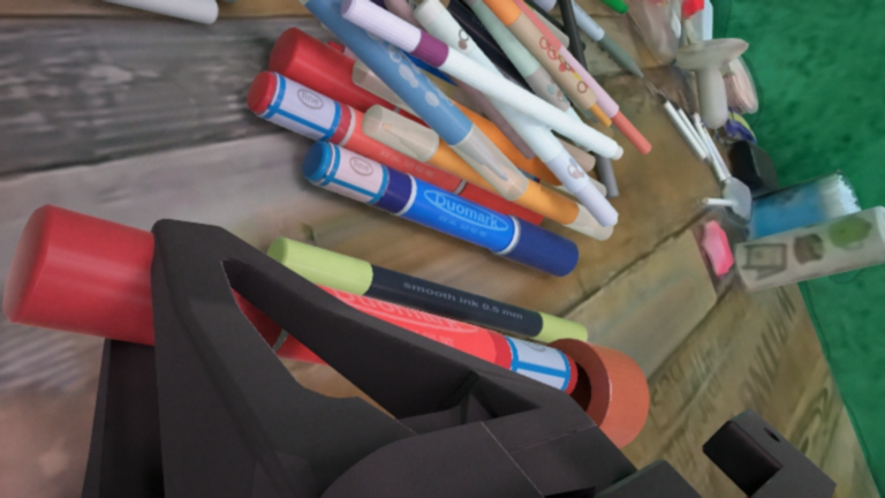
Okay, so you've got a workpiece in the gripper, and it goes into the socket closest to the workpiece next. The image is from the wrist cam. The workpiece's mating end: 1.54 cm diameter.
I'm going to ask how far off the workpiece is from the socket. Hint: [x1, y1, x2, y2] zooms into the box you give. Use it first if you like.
[450, 310, 610, 470]
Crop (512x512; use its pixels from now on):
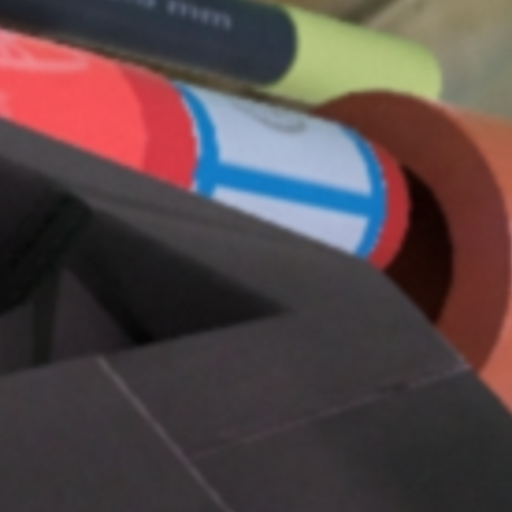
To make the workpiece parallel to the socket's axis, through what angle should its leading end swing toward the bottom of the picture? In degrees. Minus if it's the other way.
-1
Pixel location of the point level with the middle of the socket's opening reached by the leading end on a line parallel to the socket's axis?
[370, 214]
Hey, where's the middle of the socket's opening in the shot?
[363, 260]
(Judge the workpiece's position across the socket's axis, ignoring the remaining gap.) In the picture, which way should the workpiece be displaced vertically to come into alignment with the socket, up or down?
Down
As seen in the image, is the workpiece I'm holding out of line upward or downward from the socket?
upward
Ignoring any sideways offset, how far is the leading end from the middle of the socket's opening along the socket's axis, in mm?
2.8 mm
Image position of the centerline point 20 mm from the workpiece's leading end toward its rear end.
[220, 183]
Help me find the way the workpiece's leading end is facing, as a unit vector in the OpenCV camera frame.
[0.71, 0.25, 0.65]
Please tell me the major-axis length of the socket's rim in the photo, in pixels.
213
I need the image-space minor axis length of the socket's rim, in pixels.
173
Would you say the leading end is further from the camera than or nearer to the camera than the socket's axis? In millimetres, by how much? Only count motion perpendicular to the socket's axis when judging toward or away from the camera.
0.1 mm nearer
